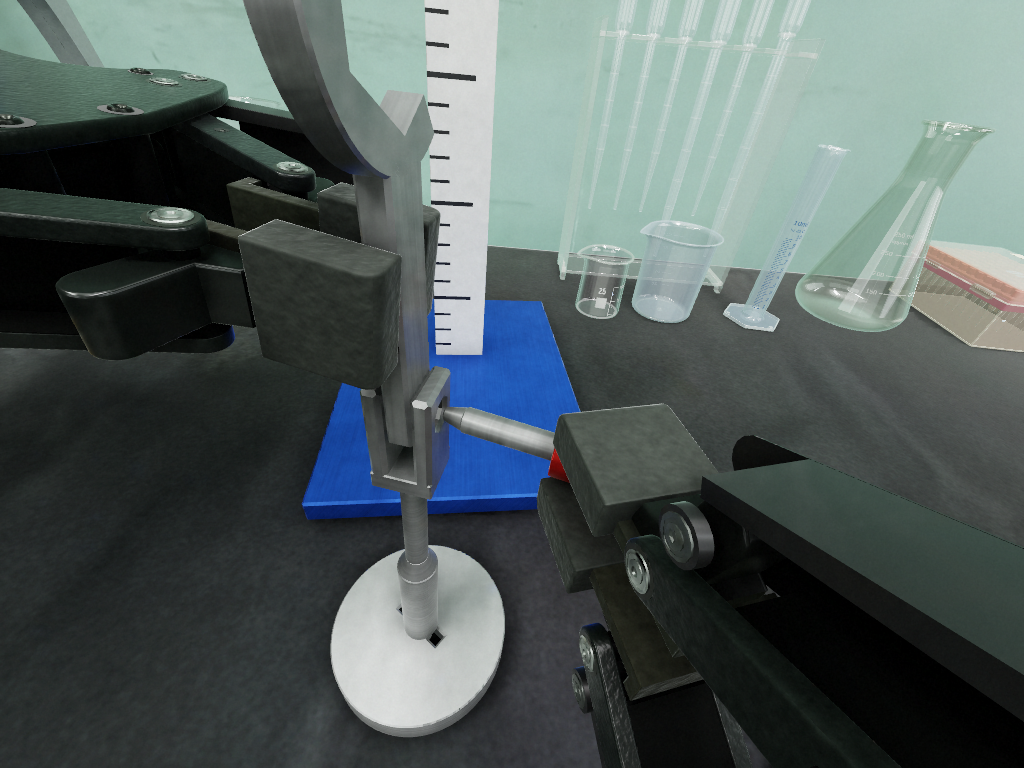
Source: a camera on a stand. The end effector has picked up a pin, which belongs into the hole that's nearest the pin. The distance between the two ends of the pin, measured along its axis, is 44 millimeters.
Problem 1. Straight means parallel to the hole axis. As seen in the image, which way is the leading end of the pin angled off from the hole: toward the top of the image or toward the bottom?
top
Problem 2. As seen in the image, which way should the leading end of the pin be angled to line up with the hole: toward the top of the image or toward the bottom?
bottom
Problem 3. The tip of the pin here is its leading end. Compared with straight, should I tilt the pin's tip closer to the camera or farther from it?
Closer to the camera.
